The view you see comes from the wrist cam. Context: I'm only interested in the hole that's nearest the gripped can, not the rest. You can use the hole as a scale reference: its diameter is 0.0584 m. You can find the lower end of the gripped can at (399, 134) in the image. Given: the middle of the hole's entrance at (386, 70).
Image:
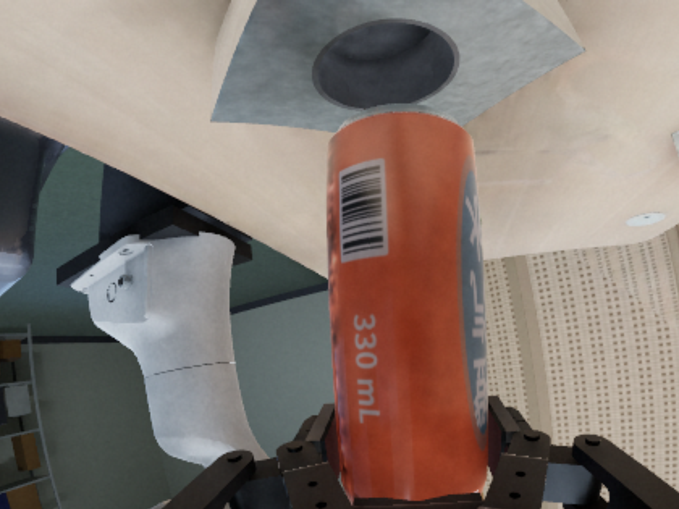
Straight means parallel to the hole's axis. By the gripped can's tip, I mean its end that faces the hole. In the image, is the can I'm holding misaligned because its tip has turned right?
Yes
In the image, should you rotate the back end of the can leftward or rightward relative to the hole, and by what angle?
Rightward, 7°
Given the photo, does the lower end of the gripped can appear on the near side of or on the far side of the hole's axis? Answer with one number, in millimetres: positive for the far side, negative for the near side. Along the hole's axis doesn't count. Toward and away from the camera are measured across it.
0.6
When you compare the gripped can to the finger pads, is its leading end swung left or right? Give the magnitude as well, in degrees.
0 degrees
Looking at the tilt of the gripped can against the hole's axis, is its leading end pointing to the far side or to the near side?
near side
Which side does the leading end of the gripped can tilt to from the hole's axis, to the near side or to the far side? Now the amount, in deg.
near side, 4 degrees
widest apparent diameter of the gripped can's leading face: 126 px
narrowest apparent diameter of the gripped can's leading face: 57 px
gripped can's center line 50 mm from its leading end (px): (404, 253)
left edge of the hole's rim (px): (320, 86)
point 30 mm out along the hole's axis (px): (398, 121)
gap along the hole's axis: 36.2 mm
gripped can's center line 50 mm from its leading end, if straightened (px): (421, 249)
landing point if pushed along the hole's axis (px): (385, 71)
